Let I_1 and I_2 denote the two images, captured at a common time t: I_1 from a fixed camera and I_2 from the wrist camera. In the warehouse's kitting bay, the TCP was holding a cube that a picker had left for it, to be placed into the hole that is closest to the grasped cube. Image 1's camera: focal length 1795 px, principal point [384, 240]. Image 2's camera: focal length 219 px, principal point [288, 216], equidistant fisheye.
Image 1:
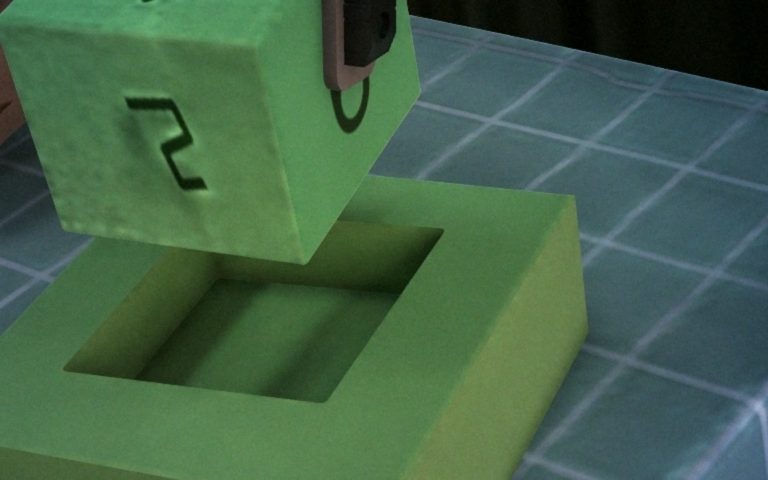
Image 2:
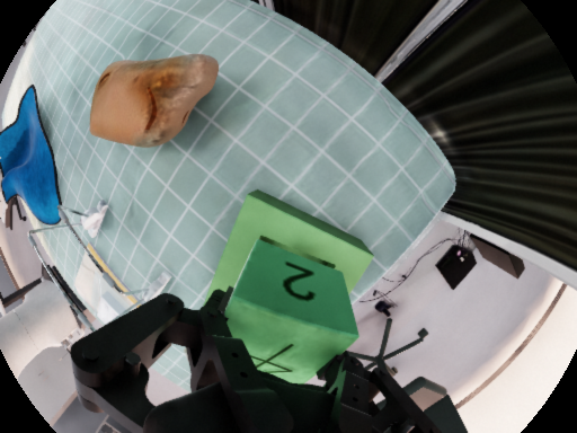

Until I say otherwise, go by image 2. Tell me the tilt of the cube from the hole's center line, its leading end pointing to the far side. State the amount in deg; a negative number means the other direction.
-7
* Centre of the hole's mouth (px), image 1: [259, 297]
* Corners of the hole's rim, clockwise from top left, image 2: [262, 231], [335, 265], [296, 325], [231, 298]
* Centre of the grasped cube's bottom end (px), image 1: [247, 161]
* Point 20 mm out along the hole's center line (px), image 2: [279, 295]
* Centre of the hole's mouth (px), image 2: [281, 284]
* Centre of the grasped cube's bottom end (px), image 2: [280, 290]
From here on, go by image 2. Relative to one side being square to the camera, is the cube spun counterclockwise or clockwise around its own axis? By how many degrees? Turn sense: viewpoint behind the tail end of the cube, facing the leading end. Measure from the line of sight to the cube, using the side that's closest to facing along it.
19° clockwise
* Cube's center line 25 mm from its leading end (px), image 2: [277, 312]
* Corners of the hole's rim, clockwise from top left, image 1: [208, 203], [445, 229], [321, 411], [61, 369]
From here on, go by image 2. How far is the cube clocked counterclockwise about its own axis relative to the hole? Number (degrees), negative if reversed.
-1
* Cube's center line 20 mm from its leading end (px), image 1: [231, 98]
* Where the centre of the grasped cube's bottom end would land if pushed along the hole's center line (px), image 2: [283, 271]
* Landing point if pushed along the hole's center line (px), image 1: [269, 268]
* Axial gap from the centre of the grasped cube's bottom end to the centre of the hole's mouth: 3.30 cm
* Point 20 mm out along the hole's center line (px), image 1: [245, 233]
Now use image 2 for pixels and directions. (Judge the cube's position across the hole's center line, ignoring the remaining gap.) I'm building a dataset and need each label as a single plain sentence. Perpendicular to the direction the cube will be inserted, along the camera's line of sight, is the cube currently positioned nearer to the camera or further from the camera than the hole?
It is positioned nearer to the camera.
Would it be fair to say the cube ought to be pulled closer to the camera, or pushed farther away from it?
pushed
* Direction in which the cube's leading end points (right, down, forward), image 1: [0.14, 0.76, 0.63]
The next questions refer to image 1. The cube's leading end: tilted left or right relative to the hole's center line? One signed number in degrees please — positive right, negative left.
1
